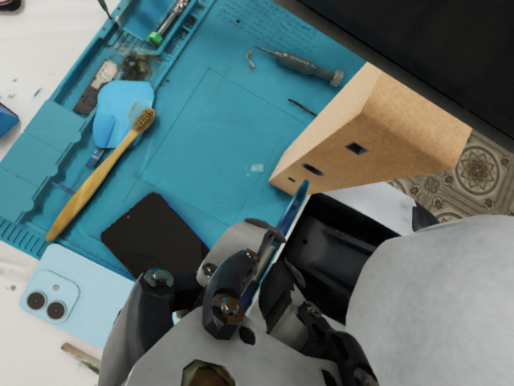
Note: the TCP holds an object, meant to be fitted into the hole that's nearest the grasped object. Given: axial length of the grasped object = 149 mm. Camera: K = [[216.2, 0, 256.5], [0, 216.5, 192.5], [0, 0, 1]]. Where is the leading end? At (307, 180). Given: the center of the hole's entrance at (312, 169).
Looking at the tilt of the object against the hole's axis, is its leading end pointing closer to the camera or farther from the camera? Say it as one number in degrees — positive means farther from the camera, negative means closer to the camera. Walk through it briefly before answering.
If it were straight, the object would be seen about 74° from end-on
It's seen about 76° from end-on
Its tail end leans 76 - 74 = 2° farther from the camera, so its leading end points closer to the camera
So: -2
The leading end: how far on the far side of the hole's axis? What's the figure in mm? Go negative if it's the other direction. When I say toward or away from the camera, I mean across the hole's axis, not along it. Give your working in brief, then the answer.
Leading end at (307, 180), hole at (312, 169)
Gap along the axis ≈ 7.3 mm
Pushed straight in, it lands at (312, 171)
Its miss has a component of 1.4 px farther from the camera
Scale that way ≈ 0.49 px/mm
Offset = 1.4 / 0.49 = 2.9 mm
So: 2.9
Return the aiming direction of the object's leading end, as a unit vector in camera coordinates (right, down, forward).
[0.48, -0.87, 0.09]
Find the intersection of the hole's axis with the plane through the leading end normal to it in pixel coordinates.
(307, 179)
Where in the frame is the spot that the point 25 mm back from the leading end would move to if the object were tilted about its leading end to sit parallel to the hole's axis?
(289, 213)
